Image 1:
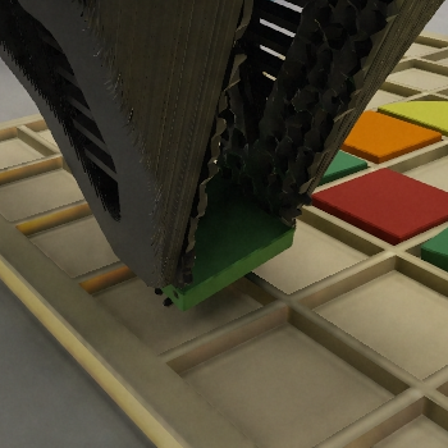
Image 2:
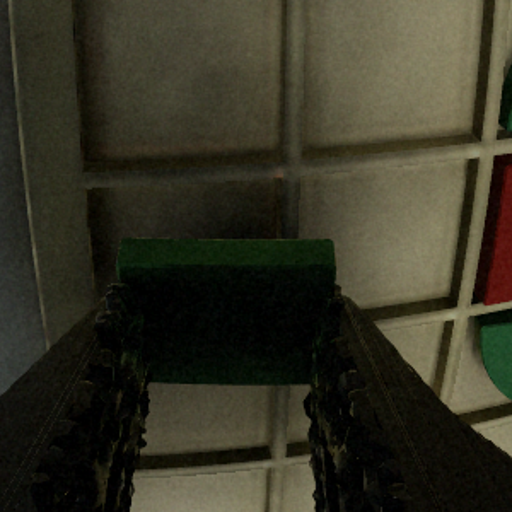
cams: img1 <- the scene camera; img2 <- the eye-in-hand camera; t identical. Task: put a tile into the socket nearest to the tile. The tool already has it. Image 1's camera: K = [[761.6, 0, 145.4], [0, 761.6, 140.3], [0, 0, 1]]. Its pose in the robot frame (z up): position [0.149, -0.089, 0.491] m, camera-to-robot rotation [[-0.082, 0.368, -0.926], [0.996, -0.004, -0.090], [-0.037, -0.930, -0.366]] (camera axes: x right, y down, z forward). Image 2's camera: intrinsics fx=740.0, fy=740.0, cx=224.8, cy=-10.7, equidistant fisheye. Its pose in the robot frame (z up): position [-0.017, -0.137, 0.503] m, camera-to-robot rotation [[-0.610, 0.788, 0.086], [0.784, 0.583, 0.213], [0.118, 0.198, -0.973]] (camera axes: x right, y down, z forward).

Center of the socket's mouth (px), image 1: (175, 291)
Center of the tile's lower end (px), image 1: (194, 235)
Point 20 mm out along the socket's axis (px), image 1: (172, 195)
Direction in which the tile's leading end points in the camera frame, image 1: [0.02, 0.78, 0.63]
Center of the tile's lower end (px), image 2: (229, 304)
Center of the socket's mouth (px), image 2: (186, 267)
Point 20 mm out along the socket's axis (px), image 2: (198, 354)
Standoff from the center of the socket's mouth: 10 mm
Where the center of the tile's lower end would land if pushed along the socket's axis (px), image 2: (220, 264)
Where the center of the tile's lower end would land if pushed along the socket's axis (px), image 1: (195, 282)

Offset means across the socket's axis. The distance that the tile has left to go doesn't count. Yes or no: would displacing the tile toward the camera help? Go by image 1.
Yes

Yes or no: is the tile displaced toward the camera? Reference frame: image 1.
No

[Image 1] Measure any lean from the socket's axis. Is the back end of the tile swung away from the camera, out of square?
No

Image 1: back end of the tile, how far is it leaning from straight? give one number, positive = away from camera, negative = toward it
-17.5°

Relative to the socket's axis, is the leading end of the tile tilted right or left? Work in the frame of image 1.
Left

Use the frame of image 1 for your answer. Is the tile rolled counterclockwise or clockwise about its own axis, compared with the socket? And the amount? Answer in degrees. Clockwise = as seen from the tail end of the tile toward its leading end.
1.8 degrees counterclockwise

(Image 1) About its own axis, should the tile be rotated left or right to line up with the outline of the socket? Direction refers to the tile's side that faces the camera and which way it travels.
Left
